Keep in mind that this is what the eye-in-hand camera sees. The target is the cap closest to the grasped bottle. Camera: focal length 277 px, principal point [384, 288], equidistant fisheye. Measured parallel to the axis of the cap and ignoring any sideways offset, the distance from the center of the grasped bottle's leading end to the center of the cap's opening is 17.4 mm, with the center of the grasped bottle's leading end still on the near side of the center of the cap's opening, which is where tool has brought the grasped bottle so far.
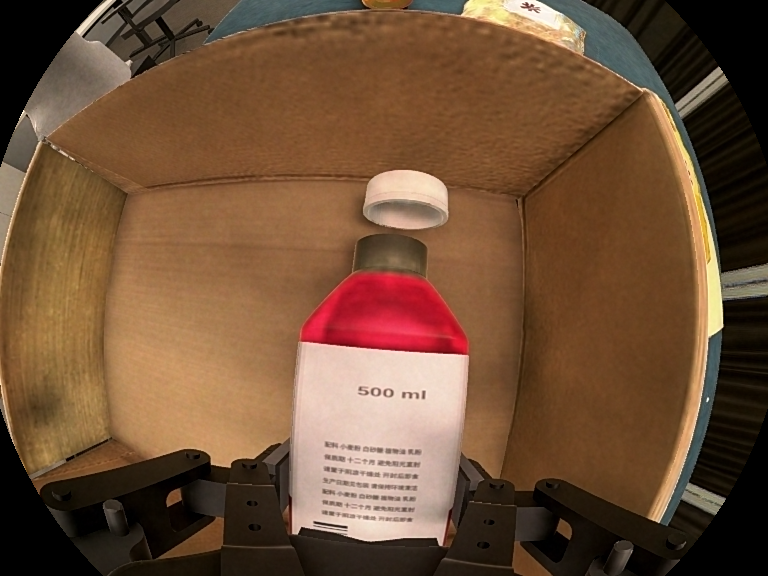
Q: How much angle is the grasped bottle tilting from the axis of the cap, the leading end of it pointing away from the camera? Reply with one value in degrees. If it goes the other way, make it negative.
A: 9.7
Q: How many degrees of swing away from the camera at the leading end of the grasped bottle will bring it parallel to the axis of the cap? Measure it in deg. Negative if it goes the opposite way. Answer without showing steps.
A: -9.7
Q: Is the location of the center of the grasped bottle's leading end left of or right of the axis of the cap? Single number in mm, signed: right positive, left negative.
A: -5
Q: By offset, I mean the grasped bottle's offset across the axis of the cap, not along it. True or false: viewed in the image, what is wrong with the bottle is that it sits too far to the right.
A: False
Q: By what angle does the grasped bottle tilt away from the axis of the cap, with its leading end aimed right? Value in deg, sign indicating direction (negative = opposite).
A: -0.6
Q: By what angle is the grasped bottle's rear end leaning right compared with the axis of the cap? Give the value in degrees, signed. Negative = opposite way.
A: 0.6
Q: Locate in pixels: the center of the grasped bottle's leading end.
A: [391, 250]
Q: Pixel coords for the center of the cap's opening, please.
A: [405, 216]
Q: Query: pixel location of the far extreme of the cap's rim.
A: [403, 228]
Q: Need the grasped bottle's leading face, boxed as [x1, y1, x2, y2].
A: [355, 233, 427, 263]
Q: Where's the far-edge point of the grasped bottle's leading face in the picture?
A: [391, 263]
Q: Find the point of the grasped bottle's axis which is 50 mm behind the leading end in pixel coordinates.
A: [383, 355]
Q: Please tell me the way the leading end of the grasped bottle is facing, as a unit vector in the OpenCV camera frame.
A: [0.08, -0.96, 0.27]
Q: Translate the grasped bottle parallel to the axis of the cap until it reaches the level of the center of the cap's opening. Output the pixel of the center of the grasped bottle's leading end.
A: [394, 216]
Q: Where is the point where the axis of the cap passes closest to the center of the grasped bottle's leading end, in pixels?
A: [402, 250]
